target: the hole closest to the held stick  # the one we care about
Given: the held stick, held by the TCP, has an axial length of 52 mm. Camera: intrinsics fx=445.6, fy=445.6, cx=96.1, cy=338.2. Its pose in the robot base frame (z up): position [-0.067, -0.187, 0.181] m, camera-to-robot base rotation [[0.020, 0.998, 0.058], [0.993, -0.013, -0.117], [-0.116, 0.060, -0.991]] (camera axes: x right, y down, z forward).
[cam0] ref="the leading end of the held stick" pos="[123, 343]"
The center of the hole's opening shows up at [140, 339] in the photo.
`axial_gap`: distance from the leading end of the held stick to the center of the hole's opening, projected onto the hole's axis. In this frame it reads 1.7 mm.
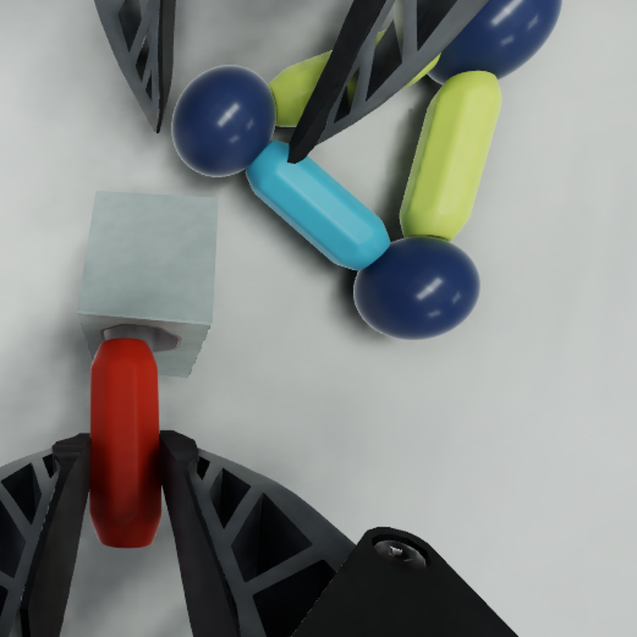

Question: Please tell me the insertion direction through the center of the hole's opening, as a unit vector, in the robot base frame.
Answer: [-0.91, 0.10, -0.39]
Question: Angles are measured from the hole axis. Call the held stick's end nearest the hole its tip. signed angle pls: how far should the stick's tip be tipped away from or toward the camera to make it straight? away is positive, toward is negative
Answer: +5°
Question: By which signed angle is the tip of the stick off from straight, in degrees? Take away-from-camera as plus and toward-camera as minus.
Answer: -5°
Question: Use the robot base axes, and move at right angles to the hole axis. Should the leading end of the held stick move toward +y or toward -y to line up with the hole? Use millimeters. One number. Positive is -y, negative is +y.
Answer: -4.4
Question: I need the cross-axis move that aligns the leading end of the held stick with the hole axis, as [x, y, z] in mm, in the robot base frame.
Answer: [0.6, 4.4, -0.3]
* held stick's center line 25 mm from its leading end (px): [124, 433]
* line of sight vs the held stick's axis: 76 degrees
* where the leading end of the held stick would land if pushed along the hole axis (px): [124, 337]
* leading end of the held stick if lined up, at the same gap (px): [139, 345]
